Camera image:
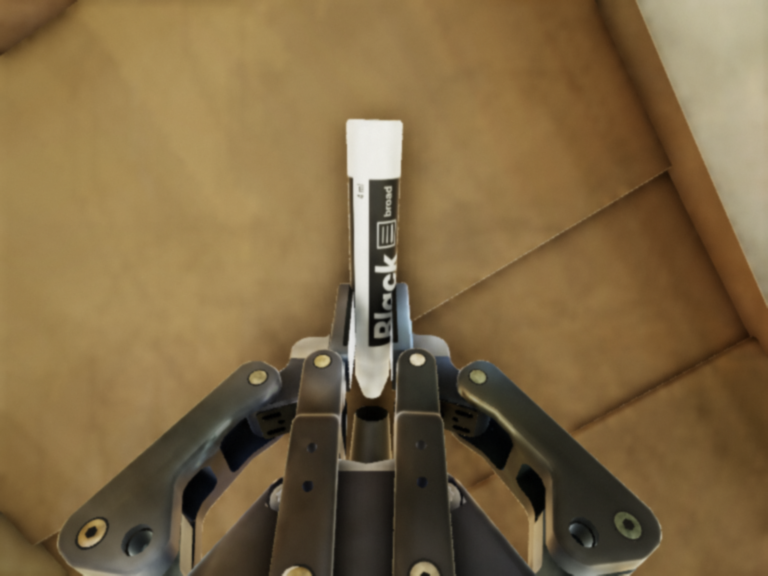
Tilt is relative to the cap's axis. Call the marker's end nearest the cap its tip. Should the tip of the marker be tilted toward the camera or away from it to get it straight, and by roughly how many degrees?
Toward the camera, 14°

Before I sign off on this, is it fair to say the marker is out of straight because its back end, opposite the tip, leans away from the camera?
No

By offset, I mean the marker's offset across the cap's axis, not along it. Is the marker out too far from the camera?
No

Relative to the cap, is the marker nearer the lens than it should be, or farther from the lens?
Nearer

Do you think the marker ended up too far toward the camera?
Yes
